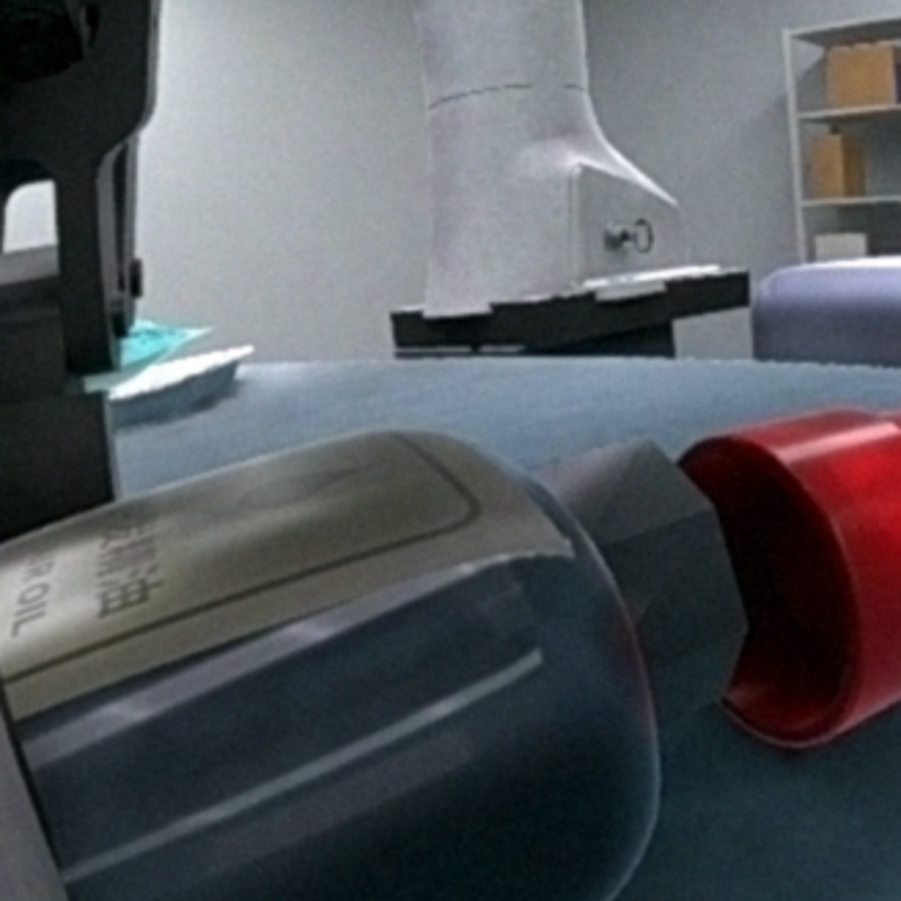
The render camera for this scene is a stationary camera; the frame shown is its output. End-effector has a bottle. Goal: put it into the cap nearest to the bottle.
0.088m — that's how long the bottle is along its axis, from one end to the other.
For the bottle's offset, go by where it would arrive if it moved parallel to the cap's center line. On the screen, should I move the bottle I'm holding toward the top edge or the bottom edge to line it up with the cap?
bottom
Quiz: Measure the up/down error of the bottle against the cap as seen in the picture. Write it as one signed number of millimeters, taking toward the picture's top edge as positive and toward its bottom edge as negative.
+5.1 mm
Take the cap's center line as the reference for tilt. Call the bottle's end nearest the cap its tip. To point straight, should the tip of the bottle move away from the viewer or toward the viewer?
away
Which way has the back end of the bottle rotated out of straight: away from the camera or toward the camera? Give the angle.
Away from the camera, 2°
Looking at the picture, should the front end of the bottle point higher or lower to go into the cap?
lower
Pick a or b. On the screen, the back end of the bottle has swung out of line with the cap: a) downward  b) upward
a
